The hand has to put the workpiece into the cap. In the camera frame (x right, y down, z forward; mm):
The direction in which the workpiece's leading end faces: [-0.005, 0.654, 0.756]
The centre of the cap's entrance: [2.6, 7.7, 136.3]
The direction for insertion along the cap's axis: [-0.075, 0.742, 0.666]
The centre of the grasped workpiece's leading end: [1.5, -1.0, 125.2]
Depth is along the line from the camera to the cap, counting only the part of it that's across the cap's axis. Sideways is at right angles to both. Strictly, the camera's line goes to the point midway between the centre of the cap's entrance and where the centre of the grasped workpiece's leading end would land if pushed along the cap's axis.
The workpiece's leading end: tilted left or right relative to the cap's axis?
right
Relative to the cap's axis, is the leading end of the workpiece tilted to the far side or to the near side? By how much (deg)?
far side, 8°
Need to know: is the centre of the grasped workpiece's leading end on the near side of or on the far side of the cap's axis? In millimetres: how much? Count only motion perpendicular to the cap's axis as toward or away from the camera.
near side, 2.6 mm
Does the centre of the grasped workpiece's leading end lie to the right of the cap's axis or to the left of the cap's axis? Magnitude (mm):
left, 1.9 mm
